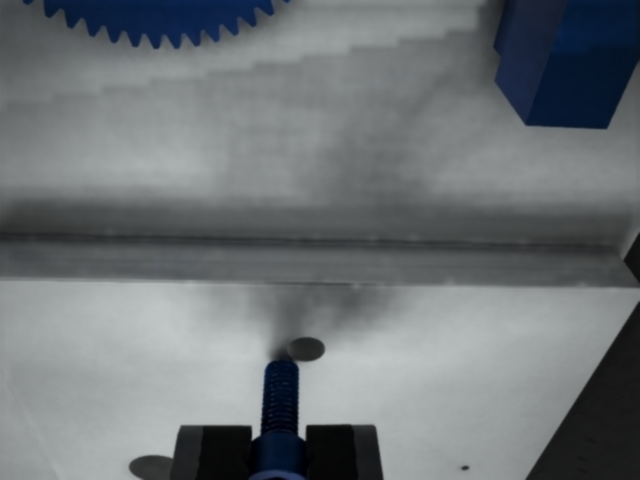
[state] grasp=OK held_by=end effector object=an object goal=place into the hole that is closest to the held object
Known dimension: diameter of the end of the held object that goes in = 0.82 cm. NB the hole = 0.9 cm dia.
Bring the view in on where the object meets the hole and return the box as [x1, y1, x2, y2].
[190, 300, 370, 480]
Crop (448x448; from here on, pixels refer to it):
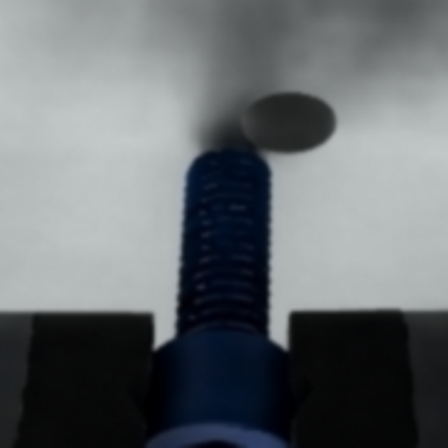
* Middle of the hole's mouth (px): (289, 124)
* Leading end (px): (228, 171)
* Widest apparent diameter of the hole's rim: 92 px
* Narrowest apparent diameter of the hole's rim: 59 px
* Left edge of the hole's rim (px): (242, 124)
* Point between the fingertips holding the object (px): (221, 333)
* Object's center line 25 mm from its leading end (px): (218, 421)
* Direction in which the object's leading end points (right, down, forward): [-0.02, -0.63, 0.77]
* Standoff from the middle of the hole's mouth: 2.4 mm
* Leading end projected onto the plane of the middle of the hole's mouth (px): (229, 151)
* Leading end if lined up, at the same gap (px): (289, 144)
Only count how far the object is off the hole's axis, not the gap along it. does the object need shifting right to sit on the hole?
yes
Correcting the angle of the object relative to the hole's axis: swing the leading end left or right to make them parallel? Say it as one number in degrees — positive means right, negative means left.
-0.5
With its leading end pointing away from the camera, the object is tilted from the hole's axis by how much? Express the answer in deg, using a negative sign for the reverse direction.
0.6
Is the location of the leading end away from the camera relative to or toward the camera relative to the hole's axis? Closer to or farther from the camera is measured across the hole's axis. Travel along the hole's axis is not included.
Away
